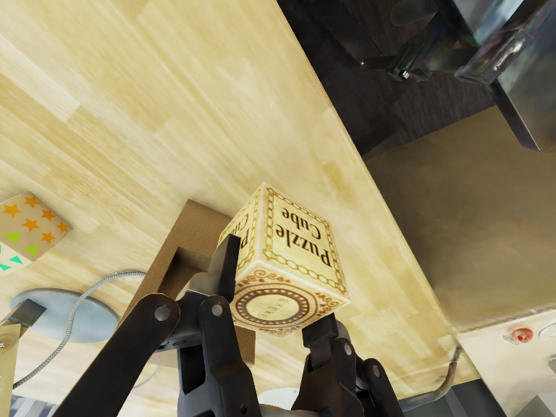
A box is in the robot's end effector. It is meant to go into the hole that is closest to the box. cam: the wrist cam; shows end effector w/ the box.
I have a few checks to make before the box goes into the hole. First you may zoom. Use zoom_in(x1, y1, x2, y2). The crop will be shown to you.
zoom_in(0, 107, 310, 417)
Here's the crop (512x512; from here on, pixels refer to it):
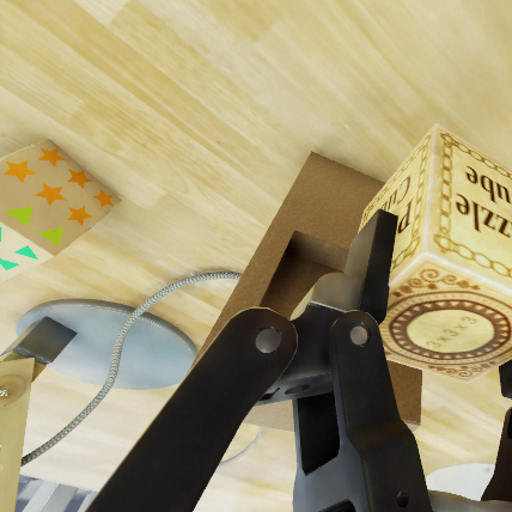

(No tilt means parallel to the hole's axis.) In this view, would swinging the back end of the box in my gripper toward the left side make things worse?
No

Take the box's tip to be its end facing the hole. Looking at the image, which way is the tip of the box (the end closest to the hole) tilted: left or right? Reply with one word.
left

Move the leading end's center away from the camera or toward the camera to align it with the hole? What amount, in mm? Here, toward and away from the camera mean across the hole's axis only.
Away, 5.9 mm

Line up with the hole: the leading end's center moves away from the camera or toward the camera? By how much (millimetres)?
Away, 5.9 mm

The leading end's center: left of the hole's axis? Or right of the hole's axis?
Right

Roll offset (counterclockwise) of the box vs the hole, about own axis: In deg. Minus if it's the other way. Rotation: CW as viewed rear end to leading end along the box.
+1

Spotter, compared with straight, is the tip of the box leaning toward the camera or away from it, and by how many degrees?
Away from the camera, 3°

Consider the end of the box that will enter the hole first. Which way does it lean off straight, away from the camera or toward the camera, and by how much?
Away from the camera, 3°

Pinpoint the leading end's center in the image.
(411, 289)

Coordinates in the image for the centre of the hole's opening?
(335, 297)

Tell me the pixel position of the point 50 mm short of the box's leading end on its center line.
(487, 224)

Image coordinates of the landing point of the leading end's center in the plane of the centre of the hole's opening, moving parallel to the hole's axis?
(373, 338)

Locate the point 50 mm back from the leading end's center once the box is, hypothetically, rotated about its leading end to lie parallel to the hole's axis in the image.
(475, 209)
